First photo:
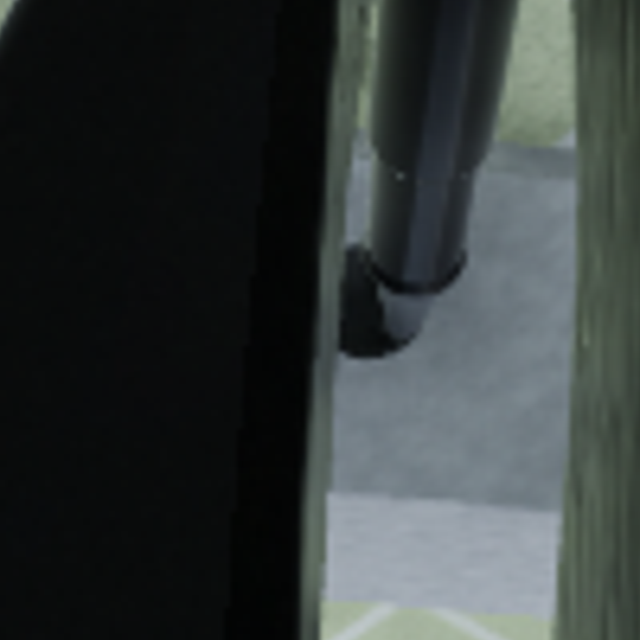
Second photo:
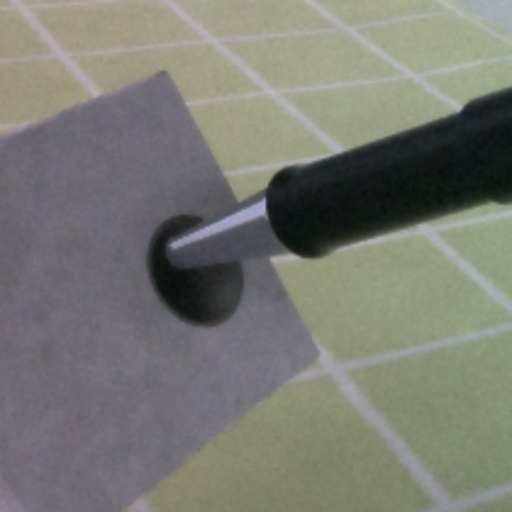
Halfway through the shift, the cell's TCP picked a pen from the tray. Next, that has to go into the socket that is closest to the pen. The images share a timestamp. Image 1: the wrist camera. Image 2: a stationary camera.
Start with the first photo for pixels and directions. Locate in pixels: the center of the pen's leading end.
[404, 322]
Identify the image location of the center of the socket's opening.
[365, 301]
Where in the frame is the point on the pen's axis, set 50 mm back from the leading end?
[444, 26]
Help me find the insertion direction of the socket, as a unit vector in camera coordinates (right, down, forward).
[-0.08, 0.56, 0.83]
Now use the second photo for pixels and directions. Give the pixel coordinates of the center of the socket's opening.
[197, 270]
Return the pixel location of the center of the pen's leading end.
[177, 253]
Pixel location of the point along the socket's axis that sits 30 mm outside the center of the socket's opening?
[439, 193]
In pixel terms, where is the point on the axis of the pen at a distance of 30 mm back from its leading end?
[431, 172]
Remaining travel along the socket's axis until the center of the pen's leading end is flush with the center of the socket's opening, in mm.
3 mm
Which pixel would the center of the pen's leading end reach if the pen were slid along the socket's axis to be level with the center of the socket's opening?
[157, 259]
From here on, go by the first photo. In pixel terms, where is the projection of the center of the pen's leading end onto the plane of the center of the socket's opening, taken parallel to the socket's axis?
[402, 333]
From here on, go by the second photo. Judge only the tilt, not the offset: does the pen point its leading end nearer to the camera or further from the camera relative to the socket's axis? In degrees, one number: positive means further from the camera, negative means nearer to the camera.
-1
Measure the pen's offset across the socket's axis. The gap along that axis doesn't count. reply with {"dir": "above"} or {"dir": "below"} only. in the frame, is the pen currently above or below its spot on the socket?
{"dir": "above"}
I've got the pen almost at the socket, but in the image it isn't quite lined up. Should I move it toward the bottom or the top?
bottom
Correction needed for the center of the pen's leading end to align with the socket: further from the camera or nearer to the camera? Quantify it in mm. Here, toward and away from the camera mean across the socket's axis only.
further, 4 mm
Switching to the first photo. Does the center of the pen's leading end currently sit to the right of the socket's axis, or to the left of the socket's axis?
right
